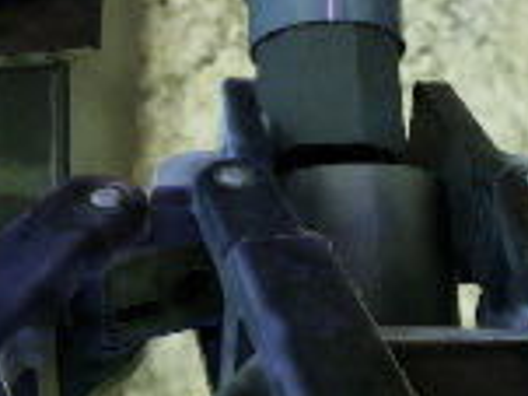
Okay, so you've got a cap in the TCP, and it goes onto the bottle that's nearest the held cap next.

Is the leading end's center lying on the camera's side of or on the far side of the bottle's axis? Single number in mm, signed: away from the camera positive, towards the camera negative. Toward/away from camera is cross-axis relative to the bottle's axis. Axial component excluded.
3.4
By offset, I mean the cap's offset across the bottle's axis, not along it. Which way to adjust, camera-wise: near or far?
Near.
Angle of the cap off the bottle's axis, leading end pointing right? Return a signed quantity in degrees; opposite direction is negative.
0
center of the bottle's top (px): [332, 165]
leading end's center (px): [352, 189]
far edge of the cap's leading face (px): [352, 212]
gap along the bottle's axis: 3.5 mm
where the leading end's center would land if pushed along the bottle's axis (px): [351, 170]
